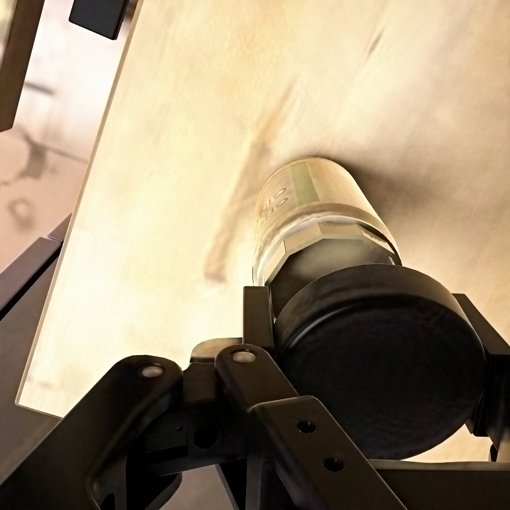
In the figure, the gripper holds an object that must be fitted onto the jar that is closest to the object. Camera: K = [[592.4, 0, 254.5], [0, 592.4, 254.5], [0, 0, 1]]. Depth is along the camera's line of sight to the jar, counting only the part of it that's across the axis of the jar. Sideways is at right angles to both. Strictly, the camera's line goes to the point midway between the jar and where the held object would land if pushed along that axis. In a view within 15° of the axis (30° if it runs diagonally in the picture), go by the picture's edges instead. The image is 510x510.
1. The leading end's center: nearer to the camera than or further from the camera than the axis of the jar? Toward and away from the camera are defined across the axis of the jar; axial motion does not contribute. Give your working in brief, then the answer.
Leading end at [366, 348], jar at [336, 304]
Gap along the axis ≈ 25.4 mm
Pushed straight on, it lands at [349, 305]
Its miss has a component of 6.0 px further from the camera
Scale that way ≈ 3.17 px/mm
Offset = 6.0 / 3.17 = 1.9 mm
So: Further
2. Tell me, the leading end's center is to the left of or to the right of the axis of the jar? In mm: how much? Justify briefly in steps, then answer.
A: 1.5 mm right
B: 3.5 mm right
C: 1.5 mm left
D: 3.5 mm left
Leading end at [366, 348], jar at [336, 304]
Gap along the axis ≈ 25.4 mm
Pushed straight on, it lands at [349, 305]
Its miss has a component of 12.3 px to the right
Scale that way ≈ 3.52 px/mm
Offset = 12.3 / 3.52 = 3.5 mm
So: B
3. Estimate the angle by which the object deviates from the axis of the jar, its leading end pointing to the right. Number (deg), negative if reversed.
3
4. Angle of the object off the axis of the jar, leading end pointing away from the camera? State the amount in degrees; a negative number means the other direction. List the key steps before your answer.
If it were straight, the object would be seen about 31° from end-on
It's seen about 37° from end-on
Its rear end leans 37 - 31 = 6° further from the camera, so its leading end points nearer to the camera
So: -6
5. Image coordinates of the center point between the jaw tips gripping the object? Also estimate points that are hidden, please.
[349, 318]
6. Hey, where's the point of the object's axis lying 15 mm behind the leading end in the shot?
[378, 388]
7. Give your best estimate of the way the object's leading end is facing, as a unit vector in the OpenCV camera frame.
[-0.01, -0.45, 0.89]
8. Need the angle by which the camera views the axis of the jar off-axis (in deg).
26°
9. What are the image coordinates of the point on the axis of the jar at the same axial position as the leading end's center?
[350, 347]
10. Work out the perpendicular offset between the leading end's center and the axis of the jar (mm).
4.0 mm
